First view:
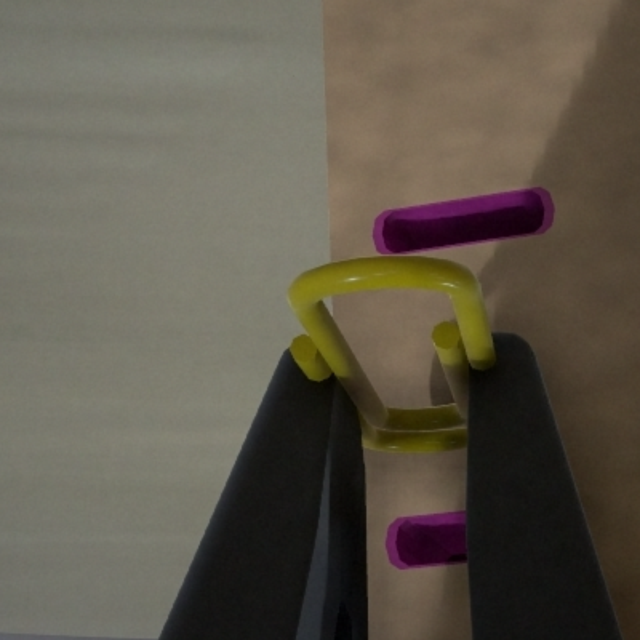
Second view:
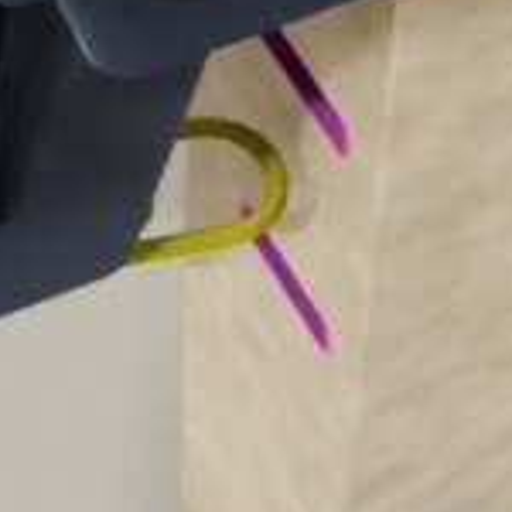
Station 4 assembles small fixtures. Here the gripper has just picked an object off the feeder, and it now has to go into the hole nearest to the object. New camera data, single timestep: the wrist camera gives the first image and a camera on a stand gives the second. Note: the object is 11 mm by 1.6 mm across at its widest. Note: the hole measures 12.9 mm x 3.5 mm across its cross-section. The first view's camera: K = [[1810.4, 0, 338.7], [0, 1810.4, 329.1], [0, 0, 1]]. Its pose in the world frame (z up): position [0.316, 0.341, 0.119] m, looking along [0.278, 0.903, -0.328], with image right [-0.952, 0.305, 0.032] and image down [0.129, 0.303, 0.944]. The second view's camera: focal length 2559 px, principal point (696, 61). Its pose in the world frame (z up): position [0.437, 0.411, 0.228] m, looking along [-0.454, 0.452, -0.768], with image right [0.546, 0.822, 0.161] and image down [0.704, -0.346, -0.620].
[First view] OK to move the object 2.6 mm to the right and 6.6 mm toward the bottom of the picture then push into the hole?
Not yet. Tilt the object's tail end 10° to the left and 6° toward the top of the picture, pivoting on its leading end. Then make that move, and push it straight in.
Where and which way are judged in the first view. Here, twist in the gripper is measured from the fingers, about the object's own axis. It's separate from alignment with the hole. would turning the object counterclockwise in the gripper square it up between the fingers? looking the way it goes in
no
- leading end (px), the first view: (437, 442)
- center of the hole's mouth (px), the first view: (480, 535)
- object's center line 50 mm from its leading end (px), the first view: (356, 273)
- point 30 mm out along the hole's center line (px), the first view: (358, 430)
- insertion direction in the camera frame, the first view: [0.30, 0.30, 0.90]
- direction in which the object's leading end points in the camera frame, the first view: [0.13, 0.22, 0.97]
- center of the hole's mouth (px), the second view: (297, 73)
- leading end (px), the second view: (285, 167)
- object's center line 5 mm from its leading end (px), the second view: (214, 179)
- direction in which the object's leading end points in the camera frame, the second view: [0.88, -0.15, 0.45]
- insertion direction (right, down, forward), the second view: [0.82, -0.35, 0.45]
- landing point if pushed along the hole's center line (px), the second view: (309, 157)
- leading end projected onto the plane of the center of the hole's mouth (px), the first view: (444, 449)
